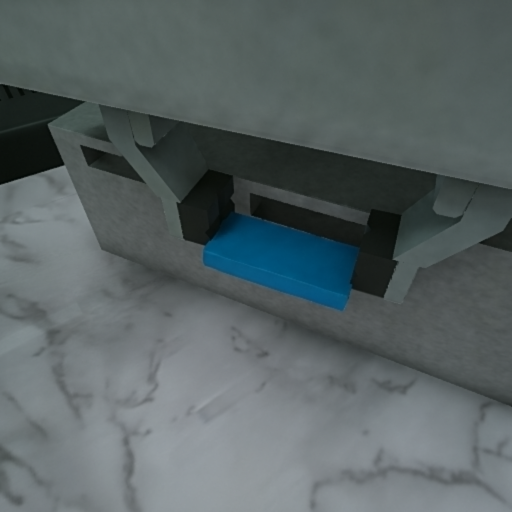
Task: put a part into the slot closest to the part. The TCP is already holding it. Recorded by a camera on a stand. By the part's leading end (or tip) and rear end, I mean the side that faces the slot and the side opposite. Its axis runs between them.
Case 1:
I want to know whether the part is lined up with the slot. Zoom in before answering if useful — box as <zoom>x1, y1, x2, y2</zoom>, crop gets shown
<zoom>150, 90, 440, 380</zoom>
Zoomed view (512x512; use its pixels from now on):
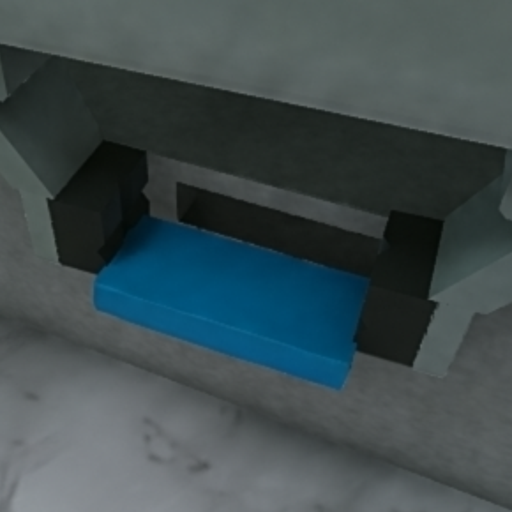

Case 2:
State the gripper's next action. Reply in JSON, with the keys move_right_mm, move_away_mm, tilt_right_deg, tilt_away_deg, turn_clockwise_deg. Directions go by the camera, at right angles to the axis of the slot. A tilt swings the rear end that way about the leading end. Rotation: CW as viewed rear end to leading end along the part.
{"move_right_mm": 3.1, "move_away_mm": 2.8, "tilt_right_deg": -3, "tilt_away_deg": 2, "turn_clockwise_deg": -2}

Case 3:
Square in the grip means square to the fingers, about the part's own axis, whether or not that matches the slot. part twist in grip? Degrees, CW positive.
+2°

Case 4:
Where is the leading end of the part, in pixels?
(251, 259)

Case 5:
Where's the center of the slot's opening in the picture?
(285, 233)

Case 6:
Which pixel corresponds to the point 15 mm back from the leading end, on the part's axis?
(223, 316)

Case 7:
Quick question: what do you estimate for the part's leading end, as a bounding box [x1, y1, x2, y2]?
[140, 212, 376, 307]

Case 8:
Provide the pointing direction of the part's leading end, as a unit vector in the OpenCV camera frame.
[0.37, -0.66, 0.65]

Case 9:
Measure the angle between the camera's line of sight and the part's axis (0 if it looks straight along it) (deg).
44 deg

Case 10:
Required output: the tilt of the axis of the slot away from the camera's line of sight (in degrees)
43 deg

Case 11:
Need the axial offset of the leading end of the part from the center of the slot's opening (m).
0.0129 m

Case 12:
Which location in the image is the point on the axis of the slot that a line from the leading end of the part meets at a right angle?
(261, 276)
